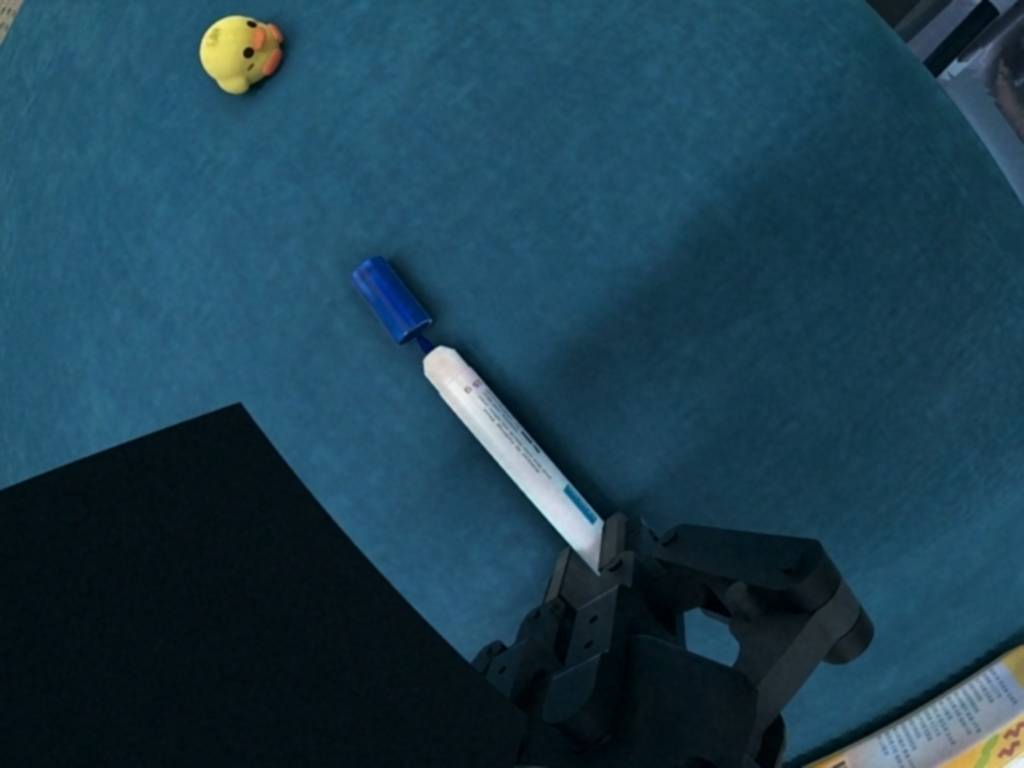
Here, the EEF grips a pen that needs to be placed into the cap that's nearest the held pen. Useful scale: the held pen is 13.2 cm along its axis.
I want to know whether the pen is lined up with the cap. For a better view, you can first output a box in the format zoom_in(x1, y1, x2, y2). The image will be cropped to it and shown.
zoom_in(340, 290, 470, 420)
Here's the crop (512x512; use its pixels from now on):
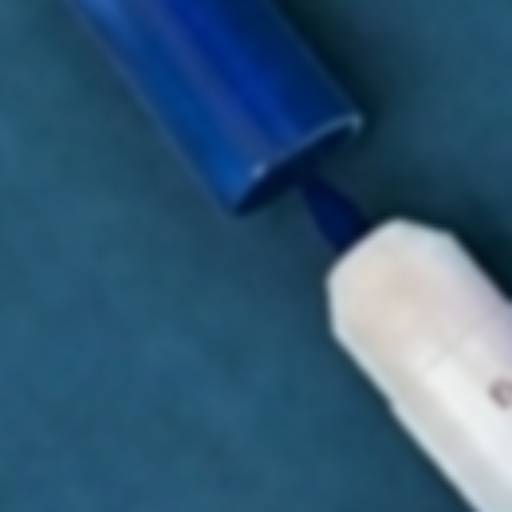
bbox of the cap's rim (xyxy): [232, 121, 355, 217]
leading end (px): (306, 181)
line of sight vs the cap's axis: 79°
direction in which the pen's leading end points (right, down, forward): [-0.65, -0.76, 0.02]
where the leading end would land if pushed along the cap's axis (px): (293, 165)

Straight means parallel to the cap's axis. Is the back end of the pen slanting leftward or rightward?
It slants rightward.

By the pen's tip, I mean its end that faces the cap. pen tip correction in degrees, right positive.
3

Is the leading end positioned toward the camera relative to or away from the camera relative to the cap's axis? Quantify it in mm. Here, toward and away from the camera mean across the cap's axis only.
1.9 mm toward
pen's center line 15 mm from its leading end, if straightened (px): (408, 316)
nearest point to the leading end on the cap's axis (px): (306, 186)
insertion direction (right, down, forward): [-0.61, -0.79, 0.00]
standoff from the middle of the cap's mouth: 1.8 mm
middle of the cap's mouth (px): (294, 170)
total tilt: 3°
